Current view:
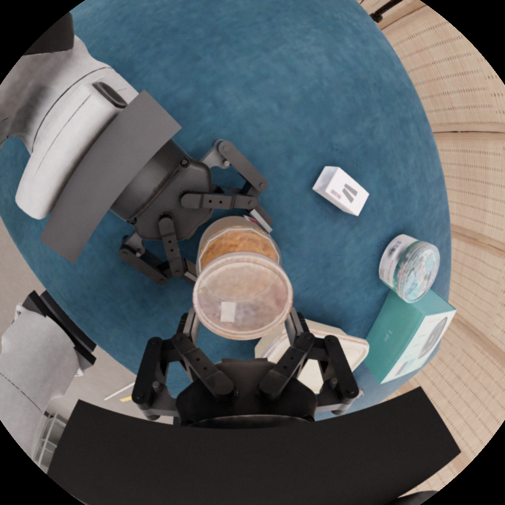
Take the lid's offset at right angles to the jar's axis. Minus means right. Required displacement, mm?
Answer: -4.0 mm
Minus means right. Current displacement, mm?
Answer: 4.0 mm
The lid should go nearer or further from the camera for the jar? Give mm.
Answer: Nearer, 16.9 mm.
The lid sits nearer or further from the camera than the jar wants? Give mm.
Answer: Further, 16.9 mm.
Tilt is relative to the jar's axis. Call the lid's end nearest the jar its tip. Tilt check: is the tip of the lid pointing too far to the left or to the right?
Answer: right
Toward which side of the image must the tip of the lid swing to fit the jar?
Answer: Left
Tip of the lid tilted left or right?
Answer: Right
